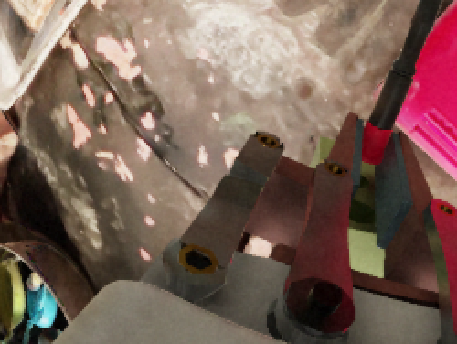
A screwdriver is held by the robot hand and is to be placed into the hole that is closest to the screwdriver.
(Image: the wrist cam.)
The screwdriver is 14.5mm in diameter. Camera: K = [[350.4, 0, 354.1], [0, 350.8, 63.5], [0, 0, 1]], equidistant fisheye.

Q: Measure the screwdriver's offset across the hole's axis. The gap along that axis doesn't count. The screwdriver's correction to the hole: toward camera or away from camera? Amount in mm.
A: Toward camera, 3.0 mm.
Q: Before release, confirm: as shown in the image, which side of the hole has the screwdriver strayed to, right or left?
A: Right
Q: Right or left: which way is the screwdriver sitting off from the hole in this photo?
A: right
